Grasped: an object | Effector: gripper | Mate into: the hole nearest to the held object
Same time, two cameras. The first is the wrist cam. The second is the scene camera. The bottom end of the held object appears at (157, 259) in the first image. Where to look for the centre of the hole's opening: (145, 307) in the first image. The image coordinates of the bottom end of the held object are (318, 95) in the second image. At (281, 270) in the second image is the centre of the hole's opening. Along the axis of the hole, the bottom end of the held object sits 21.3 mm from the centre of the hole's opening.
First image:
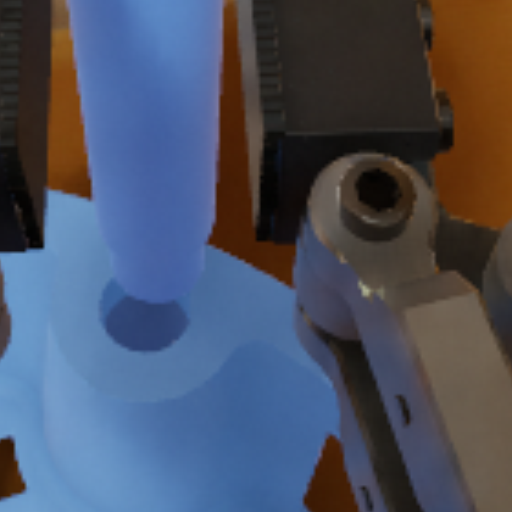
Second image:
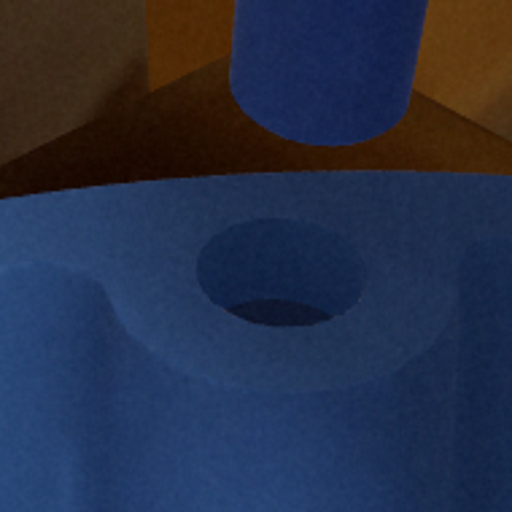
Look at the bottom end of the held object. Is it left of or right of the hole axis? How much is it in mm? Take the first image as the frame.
Right, 3 mm

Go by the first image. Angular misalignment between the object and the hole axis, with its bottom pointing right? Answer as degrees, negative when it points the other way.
0

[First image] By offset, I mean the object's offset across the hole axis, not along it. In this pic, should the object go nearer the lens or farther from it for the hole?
Farther

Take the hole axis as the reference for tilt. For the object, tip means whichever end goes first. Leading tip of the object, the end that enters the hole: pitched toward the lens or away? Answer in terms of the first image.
Away

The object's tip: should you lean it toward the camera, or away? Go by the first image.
toward

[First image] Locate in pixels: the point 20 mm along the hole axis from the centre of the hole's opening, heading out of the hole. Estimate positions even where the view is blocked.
(143, 260)

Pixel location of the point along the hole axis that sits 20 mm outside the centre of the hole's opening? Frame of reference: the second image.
(292, 112)

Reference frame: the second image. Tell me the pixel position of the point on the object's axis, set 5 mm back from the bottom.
(324, 52)

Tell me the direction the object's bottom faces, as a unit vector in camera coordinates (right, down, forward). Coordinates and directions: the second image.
[-0.10, 0.63, 0.77]

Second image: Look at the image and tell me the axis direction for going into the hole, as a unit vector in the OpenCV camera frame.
[-0.06, 0.68, 0.73]

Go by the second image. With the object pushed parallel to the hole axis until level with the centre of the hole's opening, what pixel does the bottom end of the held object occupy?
(304, 264)

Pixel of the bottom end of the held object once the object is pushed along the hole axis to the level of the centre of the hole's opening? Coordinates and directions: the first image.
(159, 309)
